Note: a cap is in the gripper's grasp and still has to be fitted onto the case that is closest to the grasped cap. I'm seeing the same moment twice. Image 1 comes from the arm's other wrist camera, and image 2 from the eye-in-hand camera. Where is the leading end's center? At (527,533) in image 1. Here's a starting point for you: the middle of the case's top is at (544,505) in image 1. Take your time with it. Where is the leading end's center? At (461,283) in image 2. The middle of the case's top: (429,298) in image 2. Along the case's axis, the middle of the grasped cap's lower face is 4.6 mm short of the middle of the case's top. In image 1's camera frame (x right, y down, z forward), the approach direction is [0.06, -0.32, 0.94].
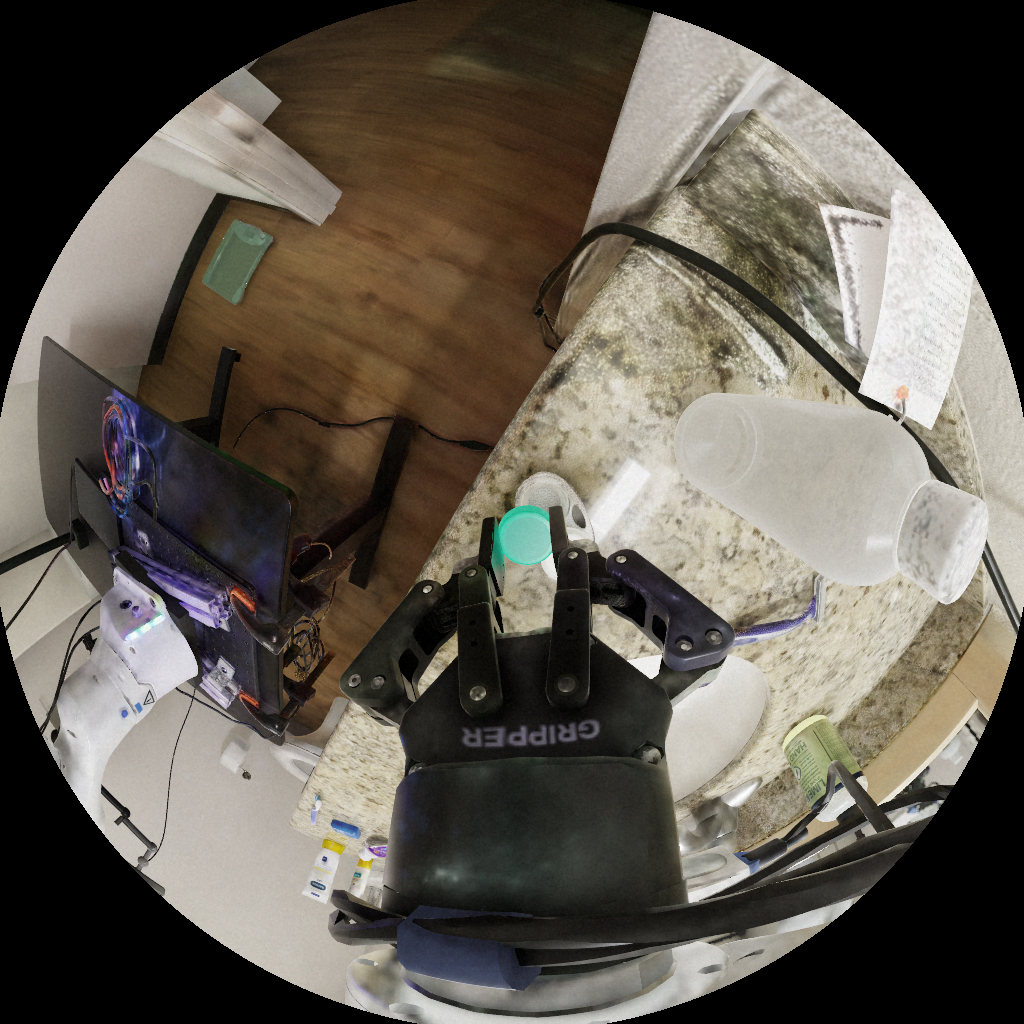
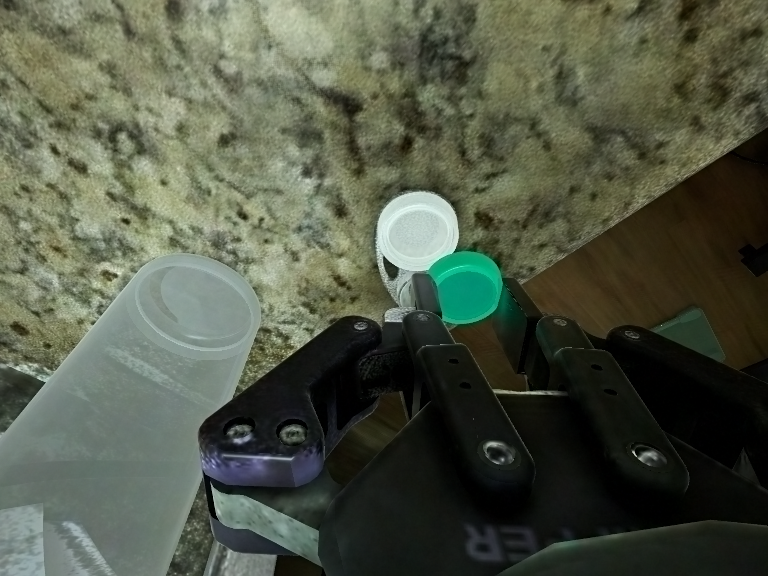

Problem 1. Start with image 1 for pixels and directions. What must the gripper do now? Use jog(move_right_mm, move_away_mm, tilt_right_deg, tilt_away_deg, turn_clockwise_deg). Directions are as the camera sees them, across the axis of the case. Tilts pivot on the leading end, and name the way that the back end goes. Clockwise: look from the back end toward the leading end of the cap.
jog(9.3, -13.9, 0, 0, 0)
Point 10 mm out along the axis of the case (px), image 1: (545,511)
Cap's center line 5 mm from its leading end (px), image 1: (527,536)
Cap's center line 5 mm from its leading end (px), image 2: (463,290)
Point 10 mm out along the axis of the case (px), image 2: (431,313)
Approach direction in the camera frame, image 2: [0.01, -0.62, 0.78]
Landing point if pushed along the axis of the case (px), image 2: (460,276)
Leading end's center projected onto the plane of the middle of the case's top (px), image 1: (527,529)
